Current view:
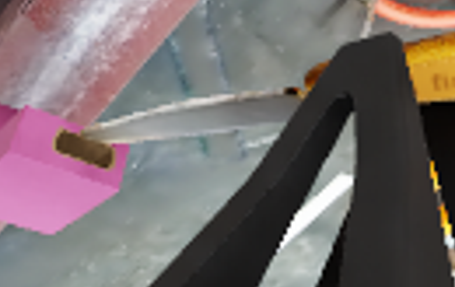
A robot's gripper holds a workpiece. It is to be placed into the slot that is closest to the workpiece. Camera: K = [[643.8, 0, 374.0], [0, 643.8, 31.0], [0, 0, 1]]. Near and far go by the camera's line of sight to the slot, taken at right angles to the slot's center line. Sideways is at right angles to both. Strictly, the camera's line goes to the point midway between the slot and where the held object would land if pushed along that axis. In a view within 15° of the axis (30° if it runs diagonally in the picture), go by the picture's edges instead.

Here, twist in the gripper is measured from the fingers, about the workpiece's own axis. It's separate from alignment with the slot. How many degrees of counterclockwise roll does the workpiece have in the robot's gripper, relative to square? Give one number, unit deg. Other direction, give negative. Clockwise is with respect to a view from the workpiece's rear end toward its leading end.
-1
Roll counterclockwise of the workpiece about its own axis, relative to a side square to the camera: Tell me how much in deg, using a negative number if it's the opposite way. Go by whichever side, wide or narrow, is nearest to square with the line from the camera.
-33
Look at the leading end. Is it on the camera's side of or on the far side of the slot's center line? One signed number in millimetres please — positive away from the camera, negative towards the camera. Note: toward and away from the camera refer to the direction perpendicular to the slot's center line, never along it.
1.8
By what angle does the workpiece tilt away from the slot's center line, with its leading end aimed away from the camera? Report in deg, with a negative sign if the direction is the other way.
10
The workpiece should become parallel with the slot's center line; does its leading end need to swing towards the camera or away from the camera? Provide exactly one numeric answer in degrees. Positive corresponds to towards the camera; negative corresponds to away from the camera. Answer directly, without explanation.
10
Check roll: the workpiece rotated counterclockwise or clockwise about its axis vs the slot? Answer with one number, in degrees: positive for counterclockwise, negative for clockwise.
-1
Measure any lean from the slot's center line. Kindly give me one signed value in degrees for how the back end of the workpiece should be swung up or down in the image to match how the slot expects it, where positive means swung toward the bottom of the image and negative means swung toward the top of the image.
-14°
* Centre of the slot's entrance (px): (85, 149)
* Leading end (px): (86, 136)
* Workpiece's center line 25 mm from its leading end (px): (127, 130)
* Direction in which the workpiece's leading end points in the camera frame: [-0.77, 0.18, 0.61]
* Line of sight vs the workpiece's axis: 27 degrees
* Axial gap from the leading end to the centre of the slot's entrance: 2.6 mm
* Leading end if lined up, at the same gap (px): (89, 146)
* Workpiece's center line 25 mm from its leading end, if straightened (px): (125, 106)
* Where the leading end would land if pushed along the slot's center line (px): (82, 139)
